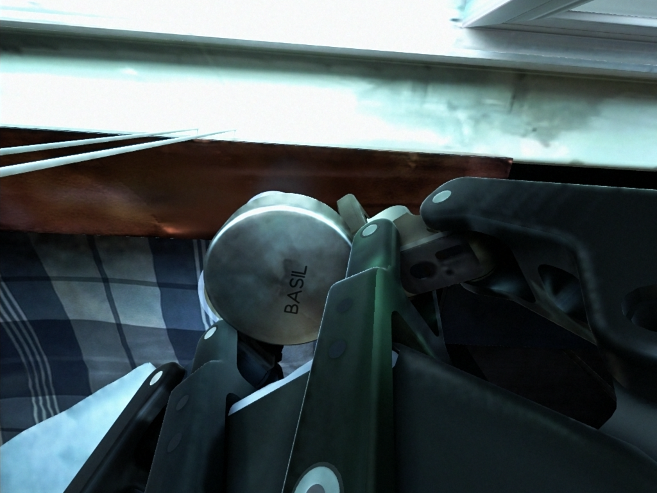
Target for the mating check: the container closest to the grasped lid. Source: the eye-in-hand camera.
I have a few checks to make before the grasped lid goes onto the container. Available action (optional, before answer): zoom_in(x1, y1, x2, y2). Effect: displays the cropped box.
zoom_in(80, 60, 430, 410)
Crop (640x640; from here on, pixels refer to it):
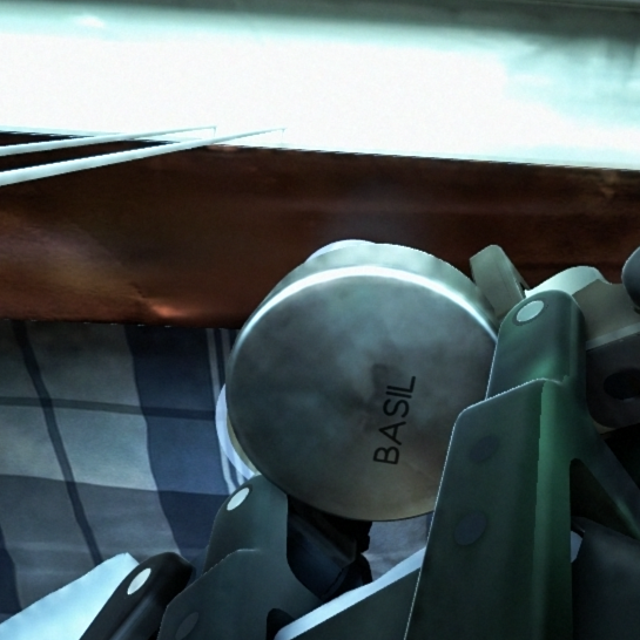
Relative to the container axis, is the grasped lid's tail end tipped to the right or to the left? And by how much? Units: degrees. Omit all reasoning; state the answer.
0°
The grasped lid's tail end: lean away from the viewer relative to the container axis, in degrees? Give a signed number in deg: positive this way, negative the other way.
0
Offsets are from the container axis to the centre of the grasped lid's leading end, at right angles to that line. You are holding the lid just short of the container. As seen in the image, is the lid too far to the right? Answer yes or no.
Yes
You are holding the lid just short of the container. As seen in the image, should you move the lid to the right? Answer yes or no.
No
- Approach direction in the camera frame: [-0.03, -0.40, 0.92]
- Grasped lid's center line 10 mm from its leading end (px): [375, 397]
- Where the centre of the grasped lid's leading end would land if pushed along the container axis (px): [387, 333]
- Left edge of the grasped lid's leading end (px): [252, 332]
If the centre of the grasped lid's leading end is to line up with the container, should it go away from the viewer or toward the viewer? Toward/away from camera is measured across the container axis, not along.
Away
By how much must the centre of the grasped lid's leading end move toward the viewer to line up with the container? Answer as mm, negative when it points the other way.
-25.9
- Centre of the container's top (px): [308, 429]
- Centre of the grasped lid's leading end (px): [381, 369]
